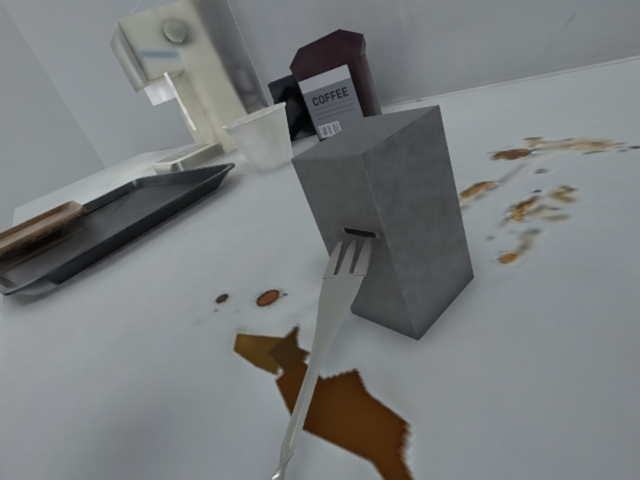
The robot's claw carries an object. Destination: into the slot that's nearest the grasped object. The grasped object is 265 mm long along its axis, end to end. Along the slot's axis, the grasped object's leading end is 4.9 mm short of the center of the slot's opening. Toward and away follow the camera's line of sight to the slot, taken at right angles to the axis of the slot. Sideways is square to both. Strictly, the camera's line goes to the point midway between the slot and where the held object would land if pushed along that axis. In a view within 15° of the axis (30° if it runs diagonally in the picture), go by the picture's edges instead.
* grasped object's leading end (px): [354, 241]
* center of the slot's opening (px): [359, 233]
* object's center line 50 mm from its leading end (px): [312, 369]
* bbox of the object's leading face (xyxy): [337, 237, 372, 245]
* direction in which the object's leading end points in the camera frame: [0.29, -0.70, 0.65]
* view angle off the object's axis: 48°
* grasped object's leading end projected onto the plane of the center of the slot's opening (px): [363, 234]

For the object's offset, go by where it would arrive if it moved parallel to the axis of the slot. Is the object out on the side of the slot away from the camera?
No

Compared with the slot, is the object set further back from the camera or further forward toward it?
Further forward

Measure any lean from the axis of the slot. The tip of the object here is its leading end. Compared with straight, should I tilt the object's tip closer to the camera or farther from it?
Closer to the camera.

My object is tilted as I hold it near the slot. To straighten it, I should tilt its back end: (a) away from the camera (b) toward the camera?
a

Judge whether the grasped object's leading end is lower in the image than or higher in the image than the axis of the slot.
lower

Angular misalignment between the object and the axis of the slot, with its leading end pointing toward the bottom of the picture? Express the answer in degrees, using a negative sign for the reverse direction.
-24

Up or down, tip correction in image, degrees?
Down 24°
